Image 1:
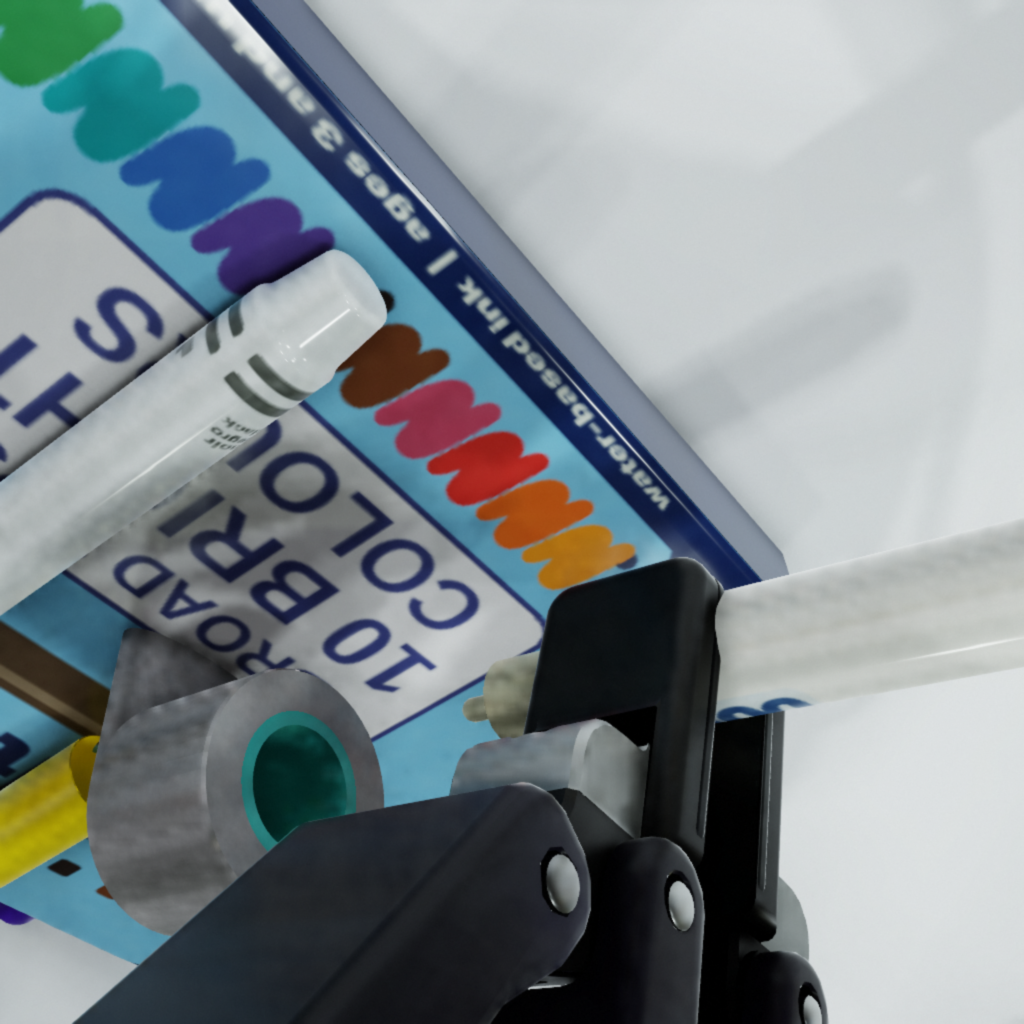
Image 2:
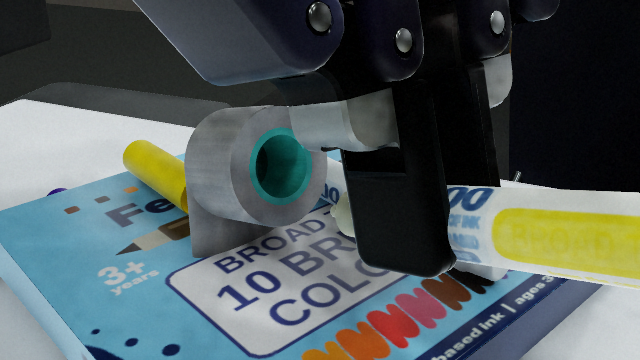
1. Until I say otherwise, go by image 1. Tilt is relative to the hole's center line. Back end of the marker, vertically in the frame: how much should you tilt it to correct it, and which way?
2°, up
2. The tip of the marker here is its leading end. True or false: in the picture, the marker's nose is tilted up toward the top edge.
True
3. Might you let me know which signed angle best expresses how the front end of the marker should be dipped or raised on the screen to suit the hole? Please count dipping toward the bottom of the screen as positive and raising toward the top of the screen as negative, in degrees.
+2°
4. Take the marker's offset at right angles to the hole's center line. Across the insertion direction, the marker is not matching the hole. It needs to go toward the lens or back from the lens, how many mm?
Toward the lens, 9.3 mm.
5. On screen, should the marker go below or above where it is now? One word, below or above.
below
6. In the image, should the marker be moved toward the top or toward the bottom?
Bottom
